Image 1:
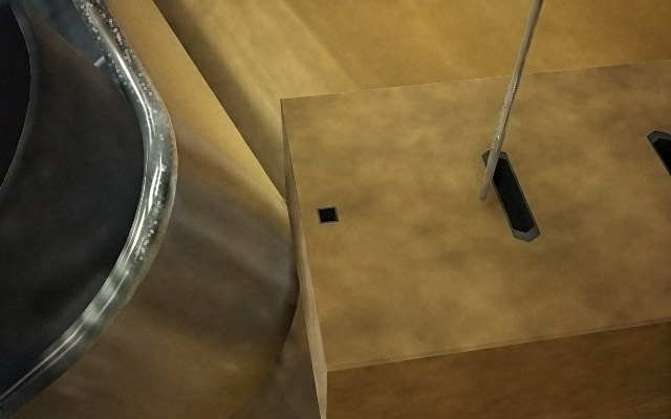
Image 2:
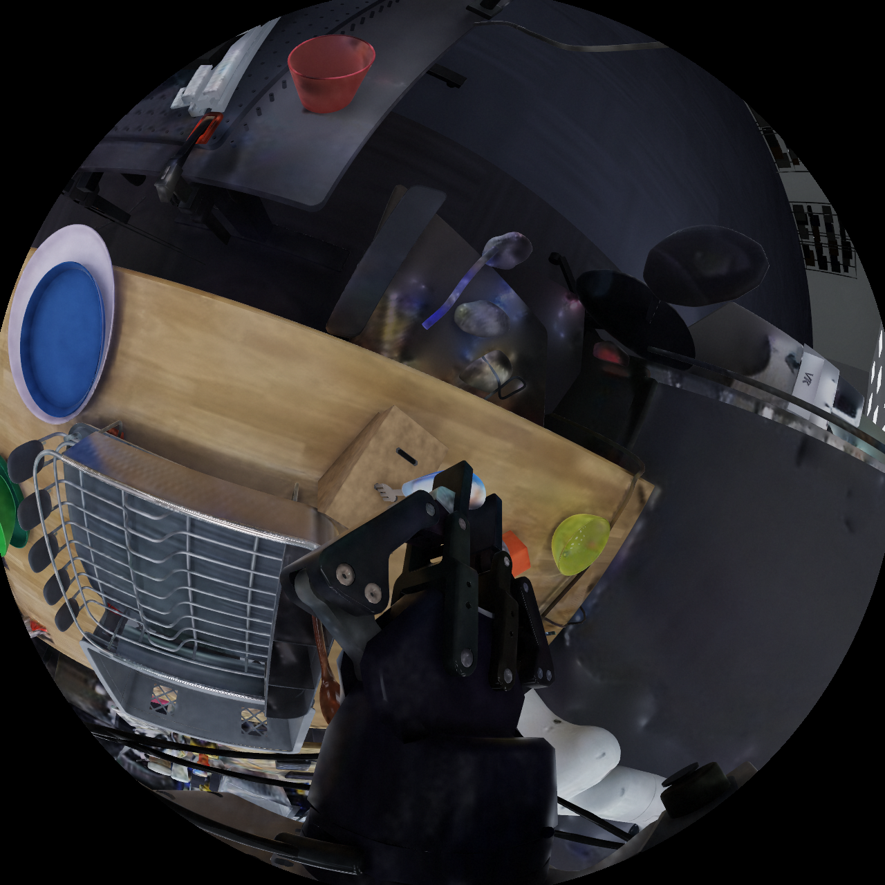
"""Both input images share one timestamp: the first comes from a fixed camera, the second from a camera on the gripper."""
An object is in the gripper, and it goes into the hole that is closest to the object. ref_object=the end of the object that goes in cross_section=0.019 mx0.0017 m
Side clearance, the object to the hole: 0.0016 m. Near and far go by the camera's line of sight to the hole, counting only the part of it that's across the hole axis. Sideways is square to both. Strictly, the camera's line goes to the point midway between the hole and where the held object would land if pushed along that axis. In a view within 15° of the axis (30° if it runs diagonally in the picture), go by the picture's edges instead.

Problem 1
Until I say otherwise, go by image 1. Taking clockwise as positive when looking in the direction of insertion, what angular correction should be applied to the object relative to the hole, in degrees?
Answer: -26.7°
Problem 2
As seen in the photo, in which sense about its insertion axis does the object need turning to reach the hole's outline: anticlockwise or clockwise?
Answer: anticlockwise
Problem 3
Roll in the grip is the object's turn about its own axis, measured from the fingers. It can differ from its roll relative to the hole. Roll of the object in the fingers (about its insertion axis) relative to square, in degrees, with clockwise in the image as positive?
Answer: 21.4°
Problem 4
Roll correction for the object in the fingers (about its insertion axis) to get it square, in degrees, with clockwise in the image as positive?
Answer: -21.4°
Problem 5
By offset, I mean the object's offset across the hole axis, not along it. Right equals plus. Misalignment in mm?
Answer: -5.8 mm
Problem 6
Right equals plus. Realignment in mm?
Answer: 5.8 mm
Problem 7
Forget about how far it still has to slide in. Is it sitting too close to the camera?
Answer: No
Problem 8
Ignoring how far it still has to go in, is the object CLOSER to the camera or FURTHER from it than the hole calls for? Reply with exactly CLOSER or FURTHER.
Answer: FURTHER
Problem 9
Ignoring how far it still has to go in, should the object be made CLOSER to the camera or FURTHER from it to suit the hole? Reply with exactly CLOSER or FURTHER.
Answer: CLOSER
